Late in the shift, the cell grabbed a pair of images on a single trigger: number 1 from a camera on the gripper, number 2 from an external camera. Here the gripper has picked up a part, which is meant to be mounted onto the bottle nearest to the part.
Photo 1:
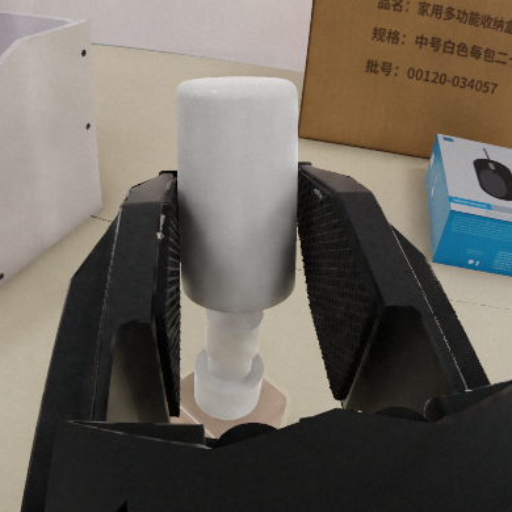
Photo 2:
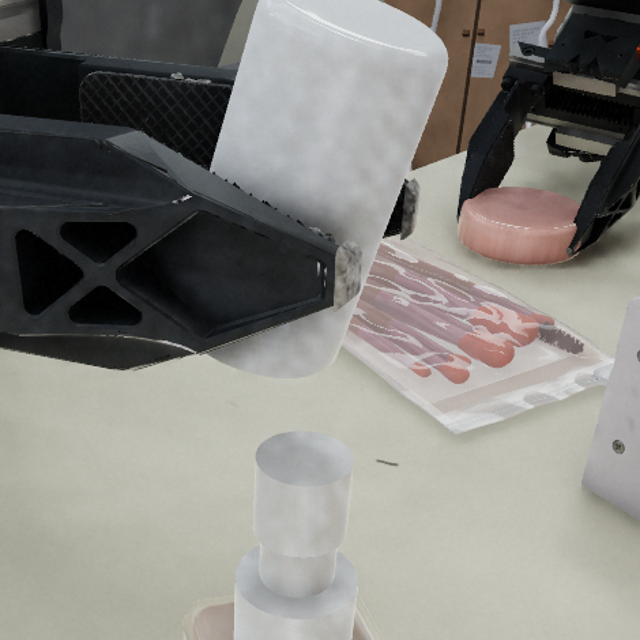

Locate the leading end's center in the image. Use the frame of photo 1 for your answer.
(238, 284)
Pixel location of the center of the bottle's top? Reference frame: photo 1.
(235, 310)
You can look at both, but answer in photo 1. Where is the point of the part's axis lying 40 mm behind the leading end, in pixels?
(236, 93)
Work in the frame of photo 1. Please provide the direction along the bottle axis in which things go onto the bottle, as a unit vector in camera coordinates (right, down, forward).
[-0.06, 0.89, 0.46]
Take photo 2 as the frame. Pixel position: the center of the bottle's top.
(304, 452)
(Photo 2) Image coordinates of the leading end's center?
(254, 328)
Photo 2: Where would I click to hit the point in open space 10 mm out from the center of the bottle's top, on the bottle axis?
(308, 393)
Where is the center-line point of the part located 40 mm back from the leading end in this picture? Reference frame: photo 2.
(352, 37)
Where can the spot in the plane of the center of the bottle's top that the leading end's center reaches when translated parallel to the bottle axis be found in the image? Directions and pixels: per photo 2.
(251, 434)
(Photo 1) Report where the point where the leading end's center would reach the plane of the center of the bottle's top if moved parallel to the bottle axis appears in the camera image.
(233, 337)
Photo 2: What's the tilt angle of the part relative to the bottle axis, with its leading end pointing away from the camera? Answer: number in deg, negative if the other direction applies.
2.4
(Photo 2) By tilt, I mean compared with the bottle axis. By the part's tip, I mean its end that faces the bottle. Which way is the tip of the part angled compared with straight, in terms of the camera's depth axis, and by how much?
Away from the camera, 2.4°
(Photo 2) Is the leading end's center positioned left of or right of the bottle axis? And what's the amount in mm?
Left, 7.9 mm
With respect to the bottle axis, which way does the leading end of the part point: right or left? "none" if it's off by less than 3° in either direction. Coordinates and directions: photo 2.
Left
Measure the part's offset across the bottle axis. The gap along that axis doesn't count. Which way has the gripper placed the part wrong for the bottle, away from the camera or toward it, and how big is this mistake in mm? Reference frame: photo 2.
Away from the camera, 4.3 mm.
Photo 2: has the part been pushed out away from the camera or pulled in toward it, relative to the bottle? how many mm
pushed out away from the camera, 4.3 mm
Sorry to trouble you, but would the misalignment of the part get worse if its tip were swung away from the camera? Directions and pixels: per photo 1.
No
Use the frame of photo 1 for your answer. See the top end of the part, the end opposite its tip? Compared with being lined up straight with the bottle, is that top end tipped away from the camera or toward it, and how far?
Away from the camera, 14.2 degrees.
